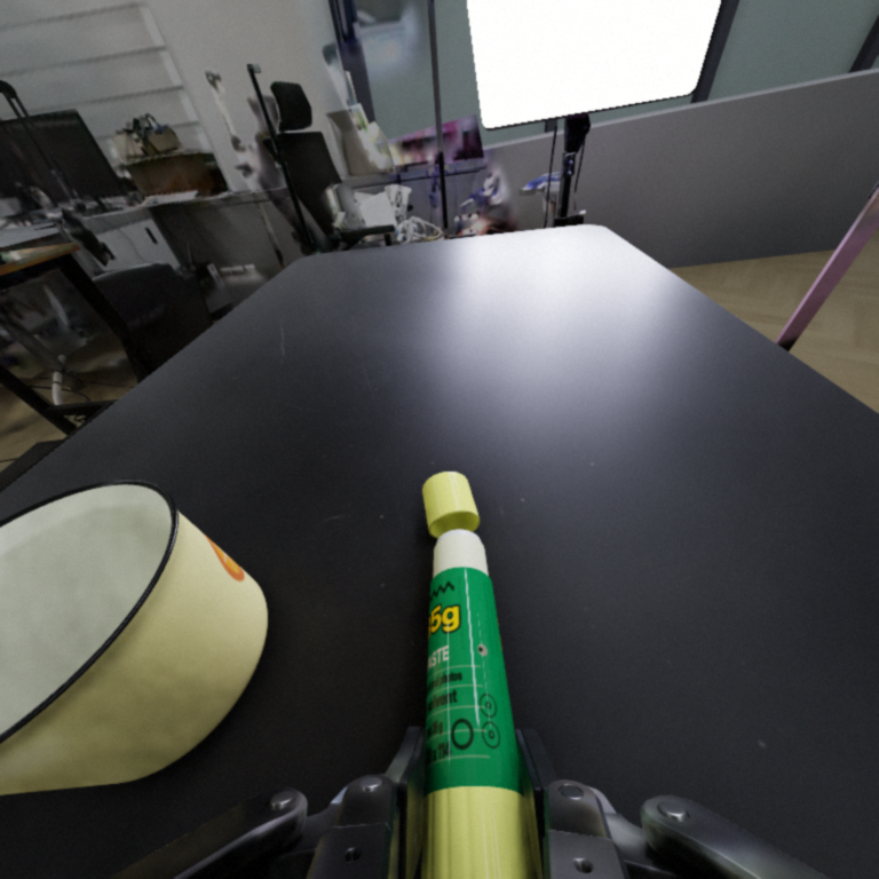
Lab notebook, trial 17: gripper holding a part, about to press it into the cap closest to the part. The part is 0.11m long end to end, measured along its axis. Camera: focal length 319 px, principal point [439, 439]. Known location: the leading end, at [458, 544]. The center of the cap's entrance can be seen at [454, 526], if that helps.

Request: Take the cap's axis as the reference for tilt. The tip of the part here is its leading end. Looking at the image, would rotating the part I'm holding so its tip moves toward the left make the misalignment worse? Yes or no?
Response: No

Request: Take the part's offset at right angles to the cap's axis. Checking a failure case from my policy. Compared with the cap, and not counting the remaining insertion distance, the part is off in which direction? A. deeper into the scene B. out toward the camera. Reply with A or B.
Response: B

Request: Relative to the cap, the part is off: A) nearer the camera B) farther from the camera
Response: A

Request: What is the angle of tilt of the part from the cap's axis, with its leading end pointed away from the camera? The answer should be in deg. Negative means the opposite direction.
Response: 14

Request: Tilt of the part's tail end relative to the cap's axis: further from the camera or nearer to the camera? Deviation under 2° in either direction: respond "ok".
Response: nearer

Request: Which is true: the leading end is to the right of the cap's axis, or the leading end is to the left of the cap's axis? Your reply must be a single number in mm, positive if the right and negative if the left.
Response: 0
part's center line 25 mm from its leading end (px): [461, 586]
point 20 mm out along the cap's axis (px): [462, 559]
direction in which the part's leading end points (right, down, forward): [0.00, -0.52, 0.86]
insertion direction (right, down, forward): [-0.17, -0.67, 0.72]
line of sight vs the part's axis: 49°
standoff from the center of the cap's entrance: 13 mm
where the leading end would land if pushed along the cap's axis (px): [454, 524]
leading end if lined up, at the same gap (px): [459, 546]
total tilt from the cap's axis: 16°
